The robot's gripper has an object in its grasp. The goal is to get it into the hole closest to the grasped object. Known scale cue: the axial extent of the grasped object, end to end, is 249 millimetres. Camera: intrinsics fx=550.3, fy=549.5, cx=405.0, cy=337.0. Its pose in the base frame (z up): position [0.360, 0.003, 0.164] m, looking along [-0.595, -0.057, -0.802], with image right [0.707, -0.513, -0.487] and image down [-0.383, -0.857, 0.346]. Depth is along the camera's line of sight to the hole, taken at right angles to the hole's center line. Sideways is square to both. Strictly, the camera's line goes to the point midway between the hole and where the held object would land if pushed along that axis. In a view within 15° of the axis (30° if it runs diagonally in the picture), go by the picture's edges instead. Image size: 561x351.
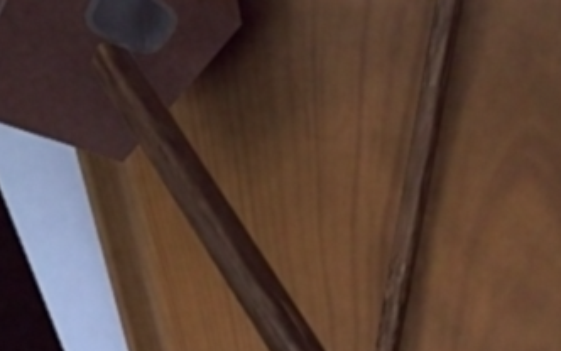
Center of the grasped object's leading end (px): [109, 57]
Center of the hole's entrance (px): [132, 20]
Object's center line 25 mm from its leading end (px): [179, 166]
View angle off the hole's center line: 42 degrees
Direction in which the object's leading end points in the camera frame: [-0.56, -0.80, 0.22]
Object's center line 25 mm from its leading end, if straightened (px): [120, 185]
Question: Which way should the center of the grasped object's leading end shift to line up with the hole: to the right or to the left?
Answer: Right
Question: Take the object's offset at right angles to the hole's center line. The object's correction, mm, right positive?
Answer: 4.1 mm
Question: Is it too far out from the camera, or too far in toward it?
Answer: Too far in toward the camera, 1.8 mm.
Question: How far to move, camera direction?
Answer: 1.8 mm away from the camera.
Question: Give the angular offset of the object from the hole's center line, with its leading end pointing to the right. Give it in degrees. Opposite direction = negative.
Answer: -20
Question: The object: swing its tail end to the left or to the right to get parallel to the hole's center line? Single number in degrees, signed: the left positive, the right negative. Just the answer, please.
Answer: 20
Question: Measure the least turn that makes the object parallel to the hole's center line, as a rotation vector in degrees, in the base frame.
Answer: [-16, -6, -13]
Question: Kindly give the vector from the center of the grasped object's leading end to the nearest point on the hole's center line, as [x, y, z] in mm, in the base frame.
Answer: [0.1, -2.0, -4.0]
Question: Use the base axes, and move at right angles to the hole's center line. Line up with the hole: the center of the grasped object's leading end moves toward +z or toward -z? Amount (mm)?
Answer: 4.0 mm -z
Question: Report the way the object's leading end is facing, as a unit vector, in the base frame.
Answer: [-0.22, 0.96, -0.18]
